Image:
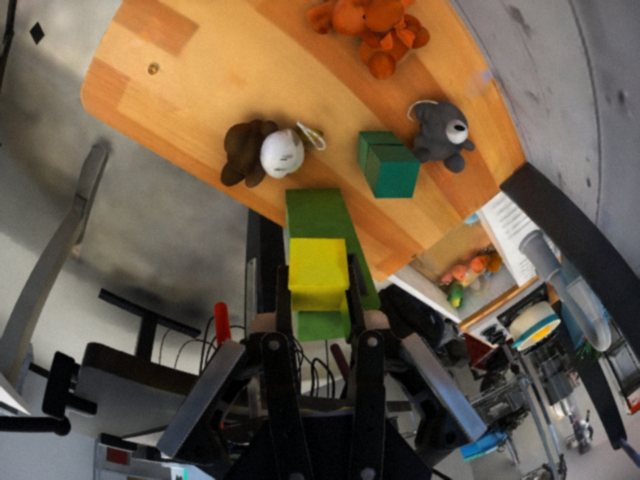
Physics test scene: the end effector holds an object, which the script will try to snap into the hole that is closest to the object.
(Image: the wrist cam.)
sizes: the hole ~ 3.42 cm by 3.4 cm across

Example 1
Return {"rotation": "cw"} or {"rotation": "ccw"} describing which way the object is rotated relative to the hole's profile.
{"rotation": "cw"}
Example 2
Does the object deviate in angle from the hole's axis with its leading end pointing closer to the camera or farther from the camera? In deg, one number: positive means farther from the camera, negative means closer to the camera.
9
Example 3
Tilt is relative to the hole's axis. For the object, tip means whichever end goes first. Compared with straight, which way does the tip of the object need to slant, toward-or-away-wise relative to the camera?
Toward the camera
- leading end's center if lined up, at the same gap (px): (334, 270)
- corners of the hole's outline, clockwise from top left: (304, 257), (354, 254), (366, 294), (310, 299)
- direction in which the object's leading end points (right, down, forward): [-0.06, 0.62, 0.78]
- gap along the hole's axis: 4.5 mm
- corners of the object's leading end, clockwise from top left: (291, 267), (338, 267), (342, 310), (290, 311)
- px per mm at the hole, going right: 1.6
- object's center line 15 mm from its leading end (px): (316, 275)
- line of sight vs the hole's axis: 40°
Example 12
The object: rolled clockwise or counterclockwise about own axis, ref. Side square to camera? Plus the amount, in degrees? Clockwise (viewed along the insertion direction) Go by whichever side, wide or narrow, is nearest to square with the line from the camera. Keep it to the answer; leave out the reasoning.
6° counterclockwise
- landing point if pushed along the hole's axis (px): (315, 293)
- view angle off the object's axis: 28°
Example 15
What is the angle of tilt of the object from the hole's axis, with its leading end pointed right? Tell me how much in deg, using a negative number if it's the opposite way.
-1
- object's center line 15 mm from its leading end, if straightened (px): (317, 272)
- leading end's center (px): (315, 288)
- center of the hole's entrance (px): (334, 275)
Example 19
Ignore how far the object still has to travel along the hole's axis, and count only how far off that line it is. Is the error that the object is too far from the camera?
No
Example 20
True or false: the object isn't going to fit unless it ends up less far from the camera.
False
